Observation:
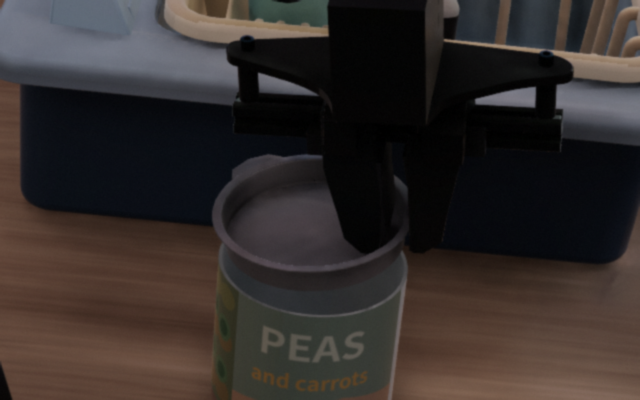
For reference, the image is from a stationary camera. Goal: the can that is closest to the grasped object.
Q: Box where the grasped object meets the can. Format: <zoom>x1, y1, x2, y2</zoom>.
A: <zoom>140, 100, 440, 400</zoom>
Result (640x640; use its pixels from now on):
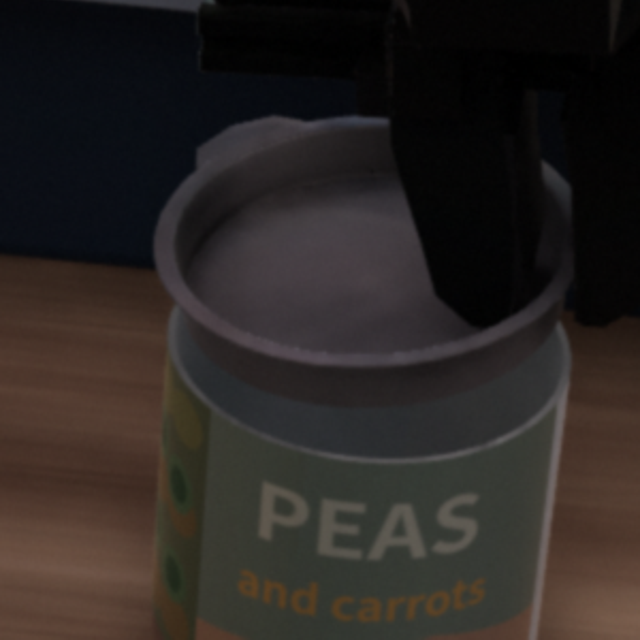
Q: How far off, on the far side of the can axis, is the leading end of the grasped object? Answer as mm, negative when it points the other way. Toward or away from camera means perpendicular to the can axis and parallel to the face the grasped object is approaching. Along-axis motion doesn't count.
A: 0.1
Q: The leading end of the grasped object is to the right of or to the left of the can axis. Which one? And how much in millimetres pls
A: left, 0.2 mm
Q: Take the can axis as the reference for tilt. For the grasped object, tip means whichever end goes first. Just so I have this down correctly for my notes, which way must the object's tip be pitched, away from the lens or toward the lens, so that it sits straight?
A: Toward
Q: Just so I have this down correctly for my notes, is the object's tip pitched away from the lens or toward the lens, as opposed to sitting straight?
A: Away
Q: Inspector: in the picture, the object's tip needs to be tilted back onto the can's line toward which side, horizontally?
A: Left
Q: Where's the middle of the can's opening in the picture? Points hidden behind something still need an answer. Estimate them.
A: (369, 342)
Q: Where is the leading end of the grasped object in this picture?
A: (373, 290)
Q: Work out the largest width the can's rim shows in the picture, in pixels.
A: 391 px
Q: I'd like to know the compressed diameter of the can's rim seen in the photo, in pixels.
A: 221 px
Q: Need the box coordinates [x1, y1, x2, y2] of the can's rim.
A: [174, 236, 564, 459]
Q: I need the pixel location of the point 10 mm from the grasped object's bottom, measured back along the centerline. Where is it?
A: (370, 237)
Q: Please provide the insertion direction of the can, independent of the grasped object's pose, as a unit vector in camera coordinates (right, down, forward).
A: [-0.08, 0.84, 0.54]
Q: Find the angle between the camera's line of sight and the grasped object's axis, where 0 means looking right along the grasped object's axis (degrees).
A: 54°
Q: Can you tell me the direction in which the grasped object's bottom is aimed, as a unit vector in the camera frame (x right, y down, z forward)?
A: [0.04, 0.82, 0.57]
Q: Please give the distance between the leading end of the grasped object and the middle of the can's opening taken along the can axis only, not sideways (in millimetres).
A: 9.7 mm
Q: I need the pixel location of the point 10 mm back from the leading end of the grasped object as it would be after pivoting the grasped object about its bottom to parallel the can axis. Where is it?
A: (378, 236)
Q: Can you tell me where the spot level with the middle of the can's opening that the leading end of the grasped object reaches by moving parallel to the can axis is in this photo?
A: (368, 342)
